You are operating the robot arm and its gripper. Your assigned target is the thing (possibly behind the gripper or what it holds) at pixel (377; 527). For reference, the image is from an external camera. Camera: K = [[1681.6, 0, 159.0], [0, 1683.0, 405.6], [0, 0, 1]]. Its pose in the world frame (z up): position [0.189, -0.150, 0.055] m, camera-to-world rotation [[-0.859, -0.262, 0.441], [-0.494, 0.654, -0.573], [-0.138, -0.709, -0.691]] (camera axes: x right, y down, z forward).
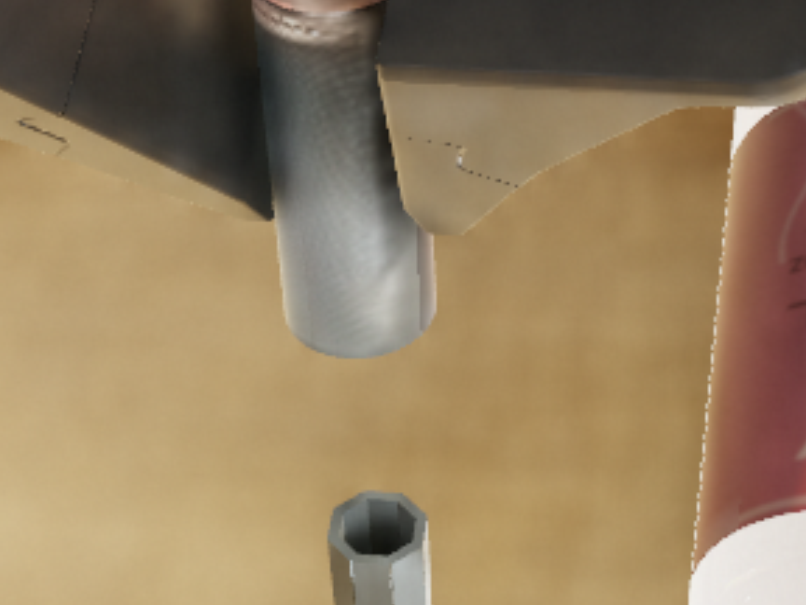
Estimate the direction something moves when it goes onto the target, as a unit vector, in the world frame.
[0.00, 0.00, -1.00]

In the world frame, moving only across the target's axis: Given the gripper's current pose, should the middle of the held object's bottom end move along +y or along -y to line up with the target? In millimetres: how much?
+y, 2.8 mm

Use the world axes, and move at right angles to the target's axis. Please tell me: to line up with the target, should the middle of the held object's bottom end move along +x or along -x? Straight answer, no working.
-x

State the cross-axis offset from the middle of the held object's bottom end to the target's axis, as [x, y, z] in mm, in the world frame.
[-1.6, 2.8, 0.0]

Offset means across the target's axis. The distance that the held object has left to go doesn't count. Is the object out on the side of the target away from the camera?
Yes

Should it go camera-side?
Yes.

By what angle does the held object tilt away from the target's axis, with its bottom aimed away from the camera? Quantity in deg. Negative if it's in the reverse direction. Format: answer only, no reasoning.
+0.1

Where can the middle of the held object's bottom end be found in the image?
[359, 307]

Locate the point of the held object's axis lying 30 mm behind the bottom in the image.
[343, 85]

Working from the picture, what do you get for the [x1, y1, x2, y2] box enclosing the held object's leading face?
[285, 258, 435, 358]

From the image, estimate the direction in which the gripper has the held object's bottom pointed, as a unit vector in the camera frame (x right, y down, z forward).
[0.14, 0.71, 0.69]

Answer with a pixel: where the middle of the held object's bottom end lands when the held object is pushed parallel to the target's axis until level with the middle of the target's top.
[374, 508]

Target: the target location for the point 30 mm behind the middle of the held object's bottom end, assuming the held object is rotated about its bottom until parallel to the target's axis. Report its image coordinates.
[343, 85]
